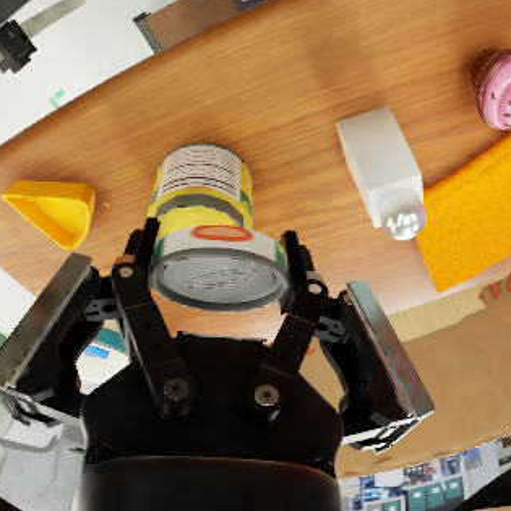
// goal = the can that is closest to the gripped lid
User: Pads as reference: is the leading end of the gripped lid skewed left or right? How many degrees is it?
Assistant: 0 degrees
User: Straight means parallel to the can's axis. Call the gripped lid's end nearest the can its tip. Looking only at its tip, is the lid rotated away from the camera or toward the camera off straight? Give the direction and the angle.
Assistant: Toward the camera, 9°
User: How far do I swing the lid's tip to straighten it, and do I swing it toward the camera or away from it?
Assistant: 9°, away from the camera
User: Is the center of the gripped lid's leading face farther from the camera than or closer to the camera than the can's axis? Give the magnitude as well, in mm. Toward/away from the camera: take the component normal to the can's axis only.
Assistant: Closer, 22.2 mm
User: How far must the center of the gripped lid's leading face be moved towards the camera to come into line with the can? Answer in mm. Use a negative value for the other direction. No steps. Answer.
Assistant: -22.2
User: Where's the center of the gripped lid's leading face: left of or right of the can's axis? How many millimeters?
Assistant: Right, 12.7 mm
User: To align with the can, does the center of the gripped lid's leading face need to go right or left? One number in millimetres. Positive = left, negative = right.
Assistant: 12.7
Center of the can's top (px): [197, 238]
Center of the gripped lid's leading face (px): [220, 261]
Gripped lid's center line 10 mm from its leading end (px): [218, 280]
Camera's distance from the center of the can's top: 21.3 cm
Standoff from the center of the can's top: 31.6 mm
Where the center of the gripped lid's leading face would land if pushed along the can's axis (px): [222, 213]
